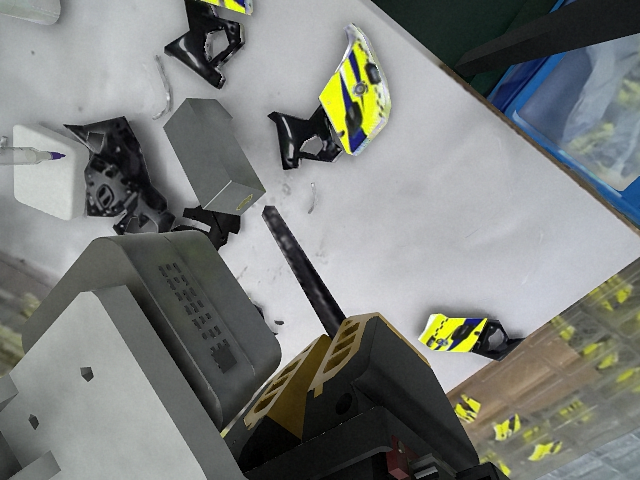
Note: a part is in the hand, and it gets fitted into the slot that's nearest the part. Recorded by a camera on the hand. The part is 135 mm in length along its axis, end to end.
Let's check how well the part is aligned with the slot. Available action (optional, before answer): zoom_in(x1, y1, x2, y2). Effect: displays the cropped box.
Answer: zoom_in(200, 160, 310, 270)
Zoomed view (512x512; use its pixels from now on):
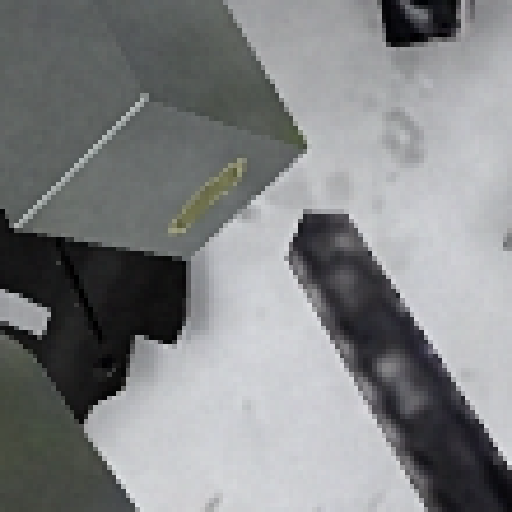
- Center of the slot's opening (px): (206, 197)
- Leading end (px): (301, 215)
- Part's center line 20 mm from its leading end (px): (375, 337)
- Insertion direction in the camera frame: [-0.50, -0.82, 0.29]
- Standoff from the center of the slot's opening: 7.9 mm
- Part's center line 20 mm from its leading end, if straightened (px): (371, 339)
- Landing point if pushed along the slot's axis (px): (274, 168)

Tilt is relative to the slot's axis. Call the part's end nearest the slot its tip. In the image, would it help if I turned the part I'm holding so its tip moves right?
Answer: Yes

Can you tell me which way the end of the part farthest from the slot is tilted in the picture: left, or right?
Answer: Right

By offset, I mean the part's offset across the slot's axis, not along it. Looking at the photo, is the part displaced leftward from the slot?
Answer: No

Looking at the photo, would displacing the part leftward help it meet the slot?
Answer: Yes

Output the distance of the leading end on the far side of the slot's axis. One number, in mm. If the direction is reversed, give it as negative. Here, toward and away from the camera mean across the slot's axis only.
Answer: 1.3
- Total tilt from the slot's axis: 2 degrees
